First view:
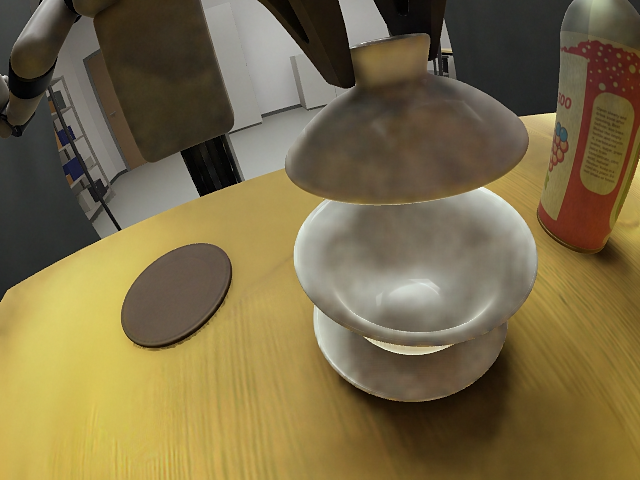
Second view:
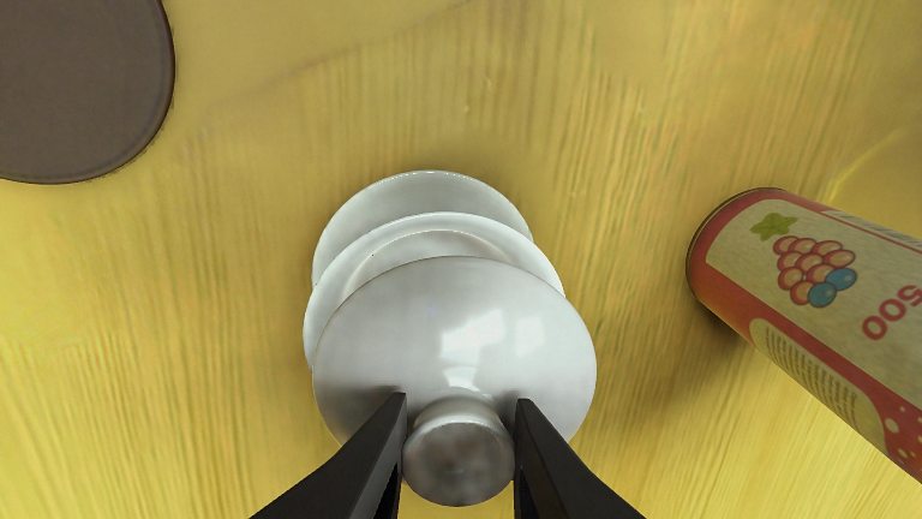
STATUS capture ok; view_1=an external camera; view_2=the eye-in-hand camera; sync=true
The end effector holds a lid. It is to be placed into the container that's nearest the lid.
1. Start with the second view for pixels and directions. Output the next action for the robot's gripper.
Tilt the lid's rear end 7 degrees to the right, pivoting on its leading end. Shift the lid 2 mm to the left and 7 mm further from the camera. Then push it straight in.
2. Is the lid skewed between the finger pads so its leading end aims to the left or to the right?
Left
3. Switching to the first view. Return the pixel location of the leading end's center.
x=403, y=132
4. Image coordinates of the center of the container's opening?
x=416, y=230
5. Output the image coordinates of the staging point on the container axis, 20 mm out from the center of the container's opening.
x=417, y=180
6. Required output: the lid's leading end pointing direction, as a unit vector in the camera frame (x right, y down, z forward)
[0.31, 0.71, 0.63]
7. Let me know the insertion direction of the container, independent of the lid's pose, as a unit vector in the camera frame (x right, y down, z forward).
[0.19, 0.76, 0.63]
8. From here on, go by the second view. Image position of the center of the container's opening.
x=439, y=338
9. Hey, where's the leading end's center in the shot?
x=455, y=382
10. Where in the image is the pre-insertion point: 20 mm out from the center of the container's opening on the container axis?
x=447, y=374
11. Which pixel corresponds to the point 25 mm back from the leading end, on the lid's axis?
x=458, y=452
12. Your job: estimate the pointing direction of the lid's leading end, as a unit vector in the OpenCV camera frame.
[-0.04, -0.40, 0.92]
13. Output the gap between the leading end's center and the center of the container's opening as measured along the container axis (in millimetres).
33 mm
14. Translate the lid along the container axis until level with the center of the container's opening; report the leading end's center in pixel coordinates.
x=440, y=318
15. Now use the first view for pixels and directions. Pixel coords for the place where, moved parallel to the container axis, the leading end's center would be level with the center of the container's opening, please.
x=406, y=219
